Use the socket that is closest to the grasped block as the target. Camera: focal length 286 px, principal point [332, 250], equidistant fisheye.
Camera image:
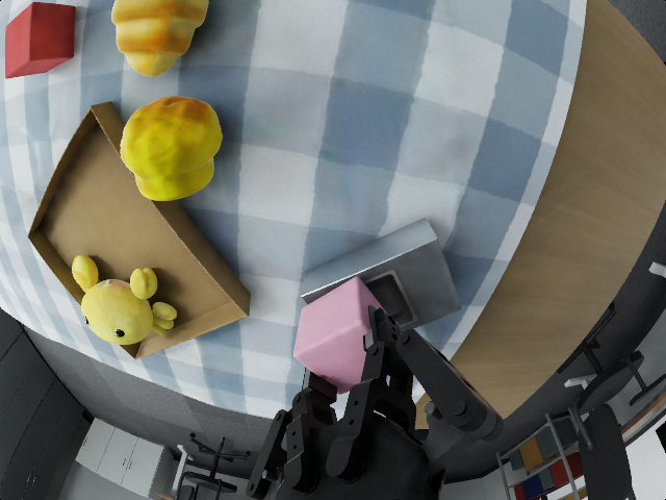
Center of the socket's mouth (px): [372, 310]
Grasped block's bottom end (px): [348, 314]
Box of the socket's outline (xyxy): [325, 273, 414, 340]
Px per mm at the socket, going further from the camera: 1.0
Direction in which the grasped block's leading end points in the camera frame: [0.03, -0.42, 0.90]
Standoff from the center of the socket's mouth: 4 mm
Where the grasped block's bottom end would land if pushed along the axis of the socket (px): [347, 310]

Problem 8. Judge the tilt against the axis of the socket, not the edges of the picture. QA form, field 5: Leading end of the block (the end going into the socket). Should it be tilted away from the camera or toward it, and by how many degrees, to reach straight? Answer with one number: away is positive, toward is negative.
-6°

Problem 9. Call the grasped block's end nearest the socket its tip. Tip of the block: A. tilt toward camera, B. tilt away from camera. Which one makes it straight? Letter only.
A

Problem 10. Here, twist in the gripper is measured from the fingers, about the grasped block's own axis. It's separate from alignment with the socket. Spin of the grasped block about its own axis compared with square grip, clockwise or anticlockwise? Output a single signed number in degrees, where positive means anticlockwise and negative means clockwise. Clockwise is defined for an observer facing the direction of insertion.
-10

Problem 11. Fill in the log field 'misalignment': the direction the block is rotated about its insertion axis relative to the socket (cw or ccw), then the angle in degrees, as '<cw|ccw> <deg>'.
ccw 8

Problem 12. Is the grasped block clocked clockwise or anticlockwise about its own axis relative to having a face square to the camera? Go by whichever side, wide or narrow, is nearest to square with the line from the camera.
Anticlockwise
